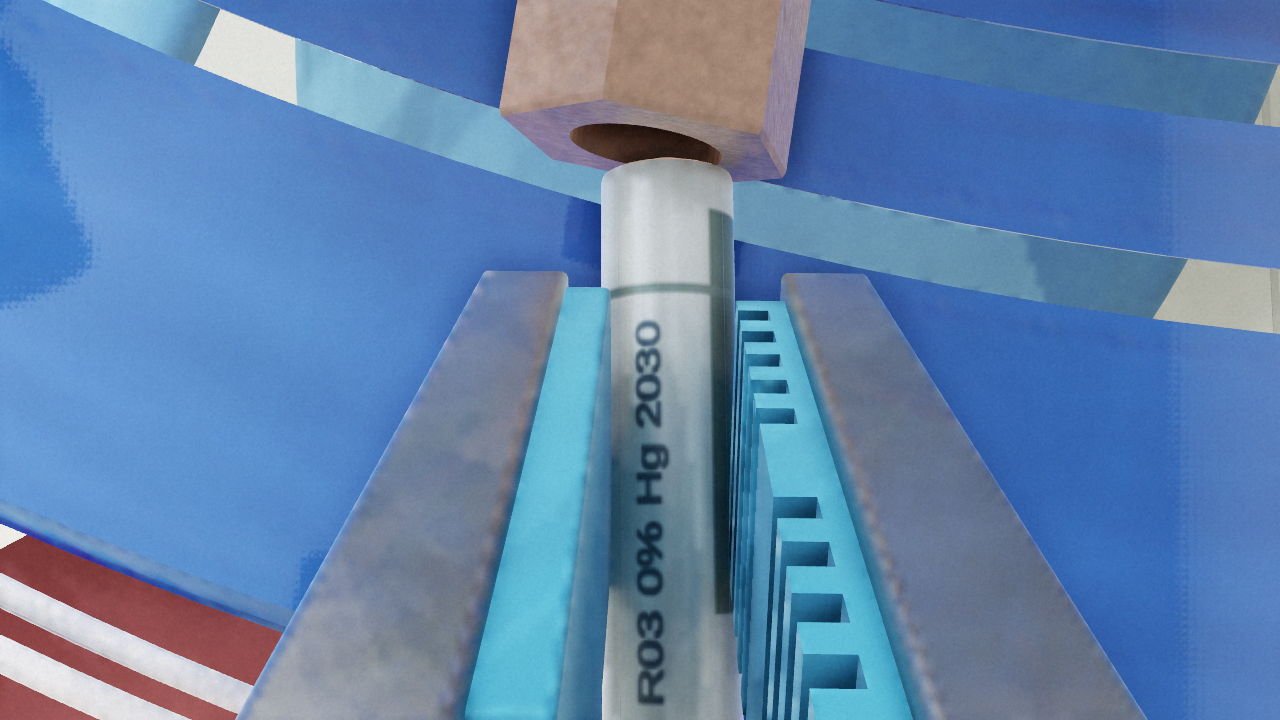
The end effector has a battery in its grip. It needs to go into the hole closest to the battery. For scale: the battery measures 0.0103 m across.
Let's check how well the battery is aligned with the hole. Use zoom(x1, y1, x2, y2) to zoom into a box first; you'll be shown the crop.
zoom(210, 70, 820, 680)
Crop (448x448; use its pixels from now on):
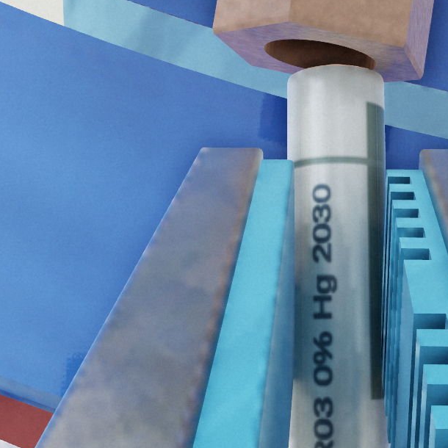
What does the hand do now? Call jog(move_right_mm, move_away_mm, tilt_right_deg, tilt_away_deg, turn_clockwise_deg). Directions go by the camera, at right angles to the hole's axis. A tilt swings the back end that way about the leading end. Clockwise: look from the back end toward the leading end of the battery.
jog(-1.8, -1.8, -9, 4, 0)
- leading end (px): (335, 68)
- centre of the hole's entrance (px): (320, 57)
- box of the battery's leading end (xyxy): [288, 52, 382, 83]
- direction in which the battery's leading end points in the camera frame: [-0.01, -0.99, 0.15]
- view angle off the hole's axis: 75°
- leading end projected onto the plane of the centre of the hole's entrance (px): (336, 64)
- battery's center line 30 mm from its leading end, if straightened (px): (291, 349)
